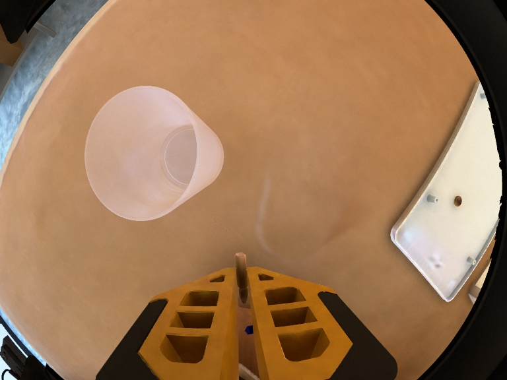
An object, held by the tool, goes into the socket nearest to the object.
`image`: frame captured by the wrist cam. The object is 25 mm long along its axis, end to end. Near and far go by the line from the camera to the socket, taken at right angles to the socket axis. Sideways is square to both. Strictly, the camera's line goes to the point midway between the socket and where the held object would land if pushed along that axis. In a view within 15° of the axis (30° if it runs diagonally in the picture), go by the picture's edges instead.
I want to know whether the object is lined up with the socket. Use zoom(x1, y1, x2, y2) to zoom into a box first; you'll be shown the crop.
zoom(180, 250, 310, 380)
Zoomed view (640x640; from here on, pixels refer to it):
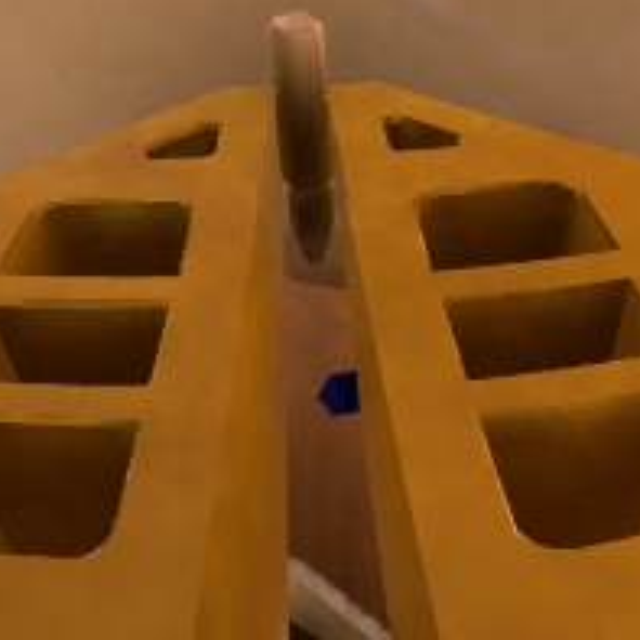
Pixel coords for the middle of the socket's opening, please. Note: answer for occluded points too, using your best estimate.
(345, 393)
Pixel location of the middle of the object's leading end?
(315, 257)
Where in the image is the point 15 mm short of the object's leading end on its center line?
(302, 124)
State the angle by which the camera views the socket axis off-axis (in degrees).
30°
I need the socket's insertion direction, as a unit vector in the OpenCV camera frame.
[0.20, 0.86, 0.47]
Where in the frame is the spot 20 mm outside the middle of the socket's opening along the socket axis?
(297, 294)
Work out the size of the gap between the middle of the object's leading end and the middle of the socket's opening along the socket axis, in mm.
21 mm
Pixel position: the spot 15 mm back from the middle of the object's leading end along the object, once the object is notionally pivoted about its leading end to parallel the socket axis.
(272, 157)
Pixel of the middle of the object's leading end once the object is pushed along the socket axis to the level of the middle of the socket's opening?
(362, 363)
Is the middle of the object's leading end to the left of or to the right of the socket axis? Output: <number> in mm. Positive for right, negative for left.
3
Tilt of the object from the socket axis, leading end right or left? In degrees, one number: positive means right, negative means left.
-13
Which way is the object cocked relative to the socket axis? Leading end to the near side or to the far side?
Near side
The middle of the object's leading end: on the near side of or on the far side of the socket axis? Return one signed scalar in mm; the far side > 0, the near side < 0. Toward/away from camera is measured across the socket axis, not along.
3
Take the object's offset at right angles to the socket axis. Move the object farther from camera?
No
